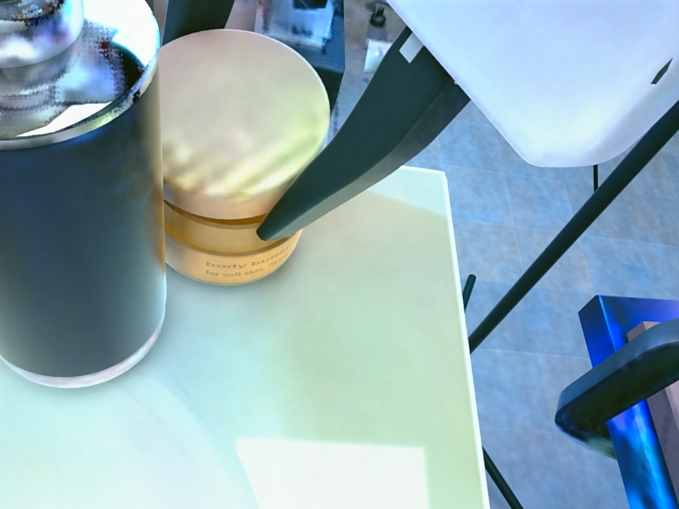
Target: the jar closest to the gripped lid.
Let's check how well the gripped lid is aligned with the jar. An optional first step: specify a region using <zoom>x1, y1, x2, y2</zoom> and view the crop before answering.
<zoom>120, 0, 410, 290</zoom>
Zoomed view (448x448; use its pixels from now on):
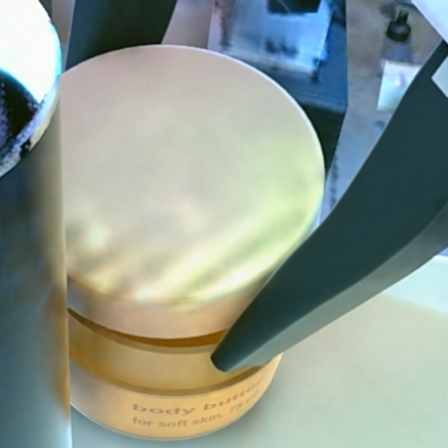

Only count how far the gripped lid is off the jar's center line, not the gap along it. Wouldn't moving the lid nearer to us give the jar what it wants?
Yes

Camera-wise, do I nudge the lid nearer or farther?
nearer

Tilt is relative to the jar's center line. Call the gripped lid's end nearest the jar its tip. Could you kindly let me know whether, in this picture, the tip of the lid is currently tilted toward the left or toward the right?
The tip is tilted toward the right.

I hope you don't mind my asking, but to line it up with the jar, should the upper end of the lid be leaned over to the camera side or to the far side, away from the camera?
Far side

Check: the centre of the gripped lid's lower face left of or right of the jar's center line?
left

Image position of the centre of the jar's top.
(172, 248)

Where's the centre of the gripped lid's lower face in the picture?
(171, 207)

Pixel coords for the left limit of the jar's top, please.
(36, 231)

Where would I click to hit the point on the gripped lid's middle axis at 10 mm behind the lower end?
(169, 182)

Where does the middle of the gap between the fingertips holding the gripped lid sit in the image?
(148, 244)

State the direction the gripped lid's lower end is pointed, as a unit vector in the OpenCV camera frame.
[-0.11, 0.41, 0.90]

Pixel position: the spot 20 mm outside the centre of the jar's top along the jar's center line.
(178, 192)

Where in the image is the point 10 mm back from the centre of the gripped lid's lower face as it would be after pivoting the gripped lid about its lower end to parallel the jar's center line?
(174, 178)

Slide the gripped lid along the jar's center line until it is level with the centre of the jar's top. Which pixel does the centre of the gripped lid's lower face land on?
(168, 239)
